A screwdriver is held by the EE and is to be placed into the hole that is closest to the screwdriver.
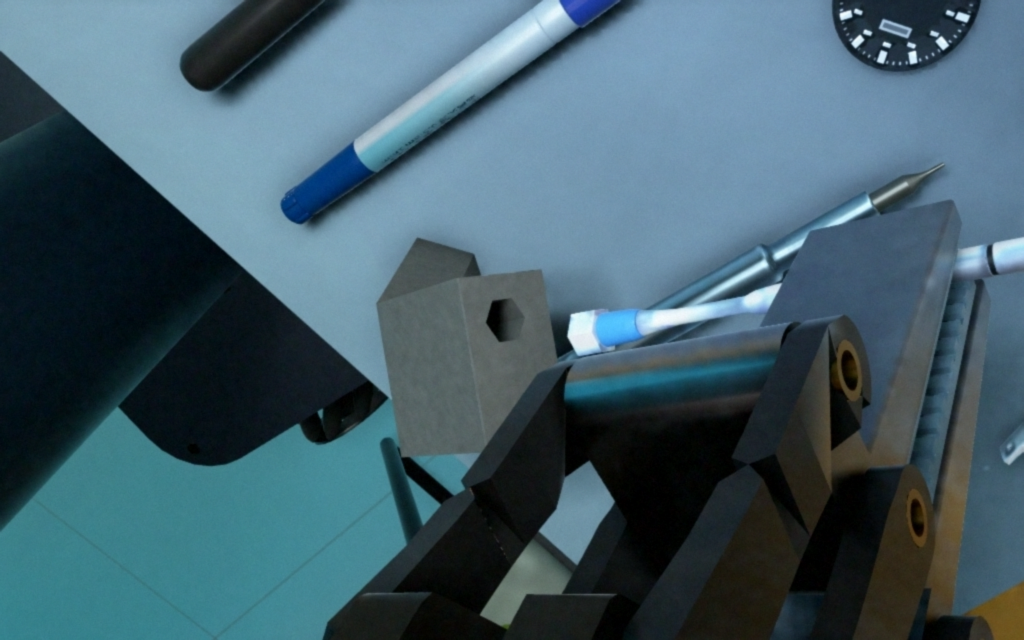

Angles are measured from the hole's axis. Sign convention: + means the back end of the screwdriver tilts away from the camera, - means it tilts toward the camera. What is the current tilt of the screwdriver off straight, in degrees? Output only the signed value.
+16
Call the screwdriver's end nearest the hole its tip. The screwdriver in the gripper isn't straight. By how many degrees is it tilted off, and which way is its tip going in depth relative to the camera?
16°, tip toward the camera
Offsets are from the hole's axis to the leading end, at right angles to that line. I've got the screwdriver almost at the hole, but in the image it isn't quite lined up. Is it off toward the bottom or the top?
bottom
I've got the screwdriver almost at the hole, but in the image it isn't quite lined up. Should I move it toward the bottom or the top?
top
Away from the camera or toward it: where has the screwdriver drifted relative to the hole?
Away from it
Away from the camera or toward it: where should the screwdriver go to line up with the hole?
Toward it
